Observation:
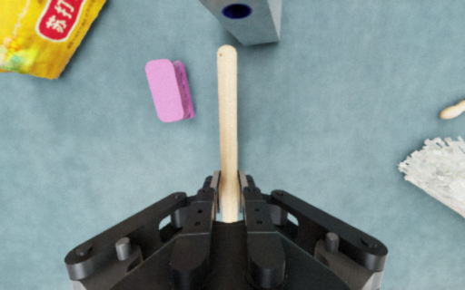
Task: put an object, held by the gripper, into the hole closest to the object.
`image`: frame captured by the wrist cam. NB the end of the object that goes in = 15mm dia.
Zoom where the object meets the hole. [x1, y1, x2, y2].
[150, 0, 310, 160]
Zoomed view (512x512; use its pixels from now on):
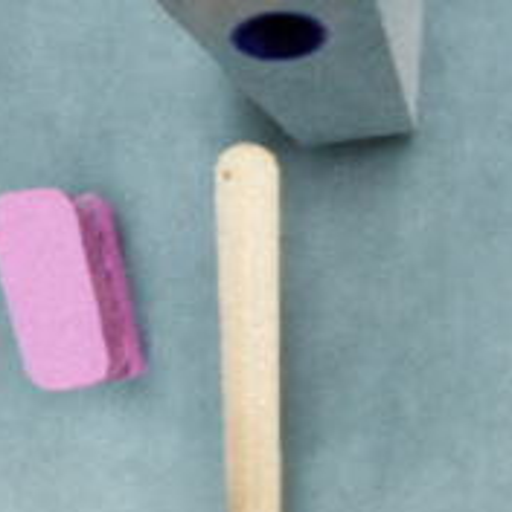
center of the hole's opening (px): [279, 38]
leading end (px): [246, 146]
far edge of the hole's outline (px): [278, 58]
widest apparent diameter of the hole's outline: 85 px
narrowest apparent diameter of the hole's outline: 44 px
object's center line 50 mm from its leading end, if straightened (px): [251, 361]
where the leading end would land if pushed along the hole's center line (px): [244, 43]
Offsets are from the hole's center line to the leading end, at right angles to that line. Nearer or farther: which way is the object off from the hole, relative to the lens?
Farther
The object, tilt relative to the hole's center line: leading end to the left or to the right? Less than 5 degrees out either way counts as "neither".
neither
